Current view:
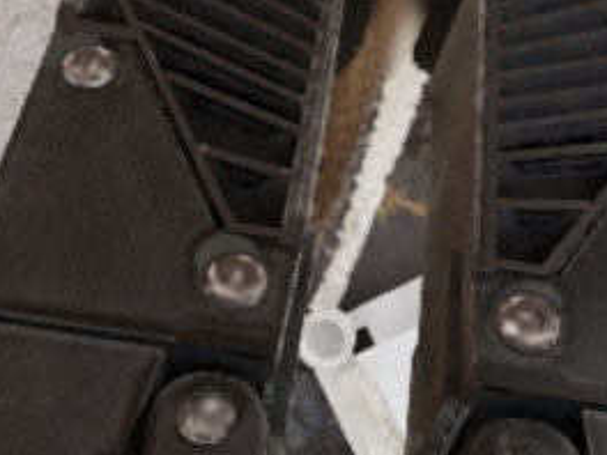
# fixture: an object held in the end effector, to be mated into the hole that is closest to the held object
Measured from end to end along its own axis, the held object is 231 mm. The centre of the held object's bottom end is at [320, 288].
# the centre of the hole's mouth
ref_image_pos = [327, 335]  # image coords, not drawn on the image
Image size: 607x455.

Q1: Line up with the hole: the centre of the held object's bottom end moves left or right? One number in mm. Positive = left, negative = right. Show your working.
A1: Lower end at [320, 288], hole at [327, 335]
Gap along the axis ≈ 25.9 mm
Pushed straight in, it lands at [318, 297]
Its miss has a component of 8.6 px left
Scale that way ≈ 2.81 px/mm
Offset = 8.6 / 2.81 = 3.1 mm
So: -3.1

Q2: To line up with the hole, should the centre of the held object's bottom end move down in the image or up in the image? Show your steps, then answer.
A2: Lower end at [320, 288], hole at [327, 335]
Gap along the axis ≈ 25.9 mm
Pushed straight in, it lands at [318, 297]
Its miss has a component of 38.3 px up in the image
Scale that way ≈ 2.8 px/mm
Offset = 38.3 / 2.8 = 13.7 mm
So: down

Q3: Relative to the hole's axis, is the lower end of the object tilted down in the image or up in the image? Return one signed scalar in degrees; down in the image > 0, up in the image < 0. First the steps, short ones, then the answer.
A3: Lower end at [320, 288]
50 mm back along its center line: [327, 261]
If it were straight, that would be at [326, 267]
The difference has a component of 6.3 px up in the image
At about 3.55 px/mm, that's 6.3 / 3.55 = 1.8 mm
Its top leans asin(1.8 / 50) = 2° that way, so its lower end points down in the image
So: 2

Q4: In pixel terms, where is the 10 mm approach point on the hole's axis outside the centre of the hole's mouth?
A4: [328, 333]

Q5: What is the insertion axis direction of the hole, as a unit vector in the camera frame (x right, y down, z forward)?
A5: [-0.01, 0.16, 0.99]

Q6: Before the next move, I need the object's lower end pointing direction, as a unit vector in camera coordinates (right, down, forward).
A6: [-0.02, 0.19, 0.98]
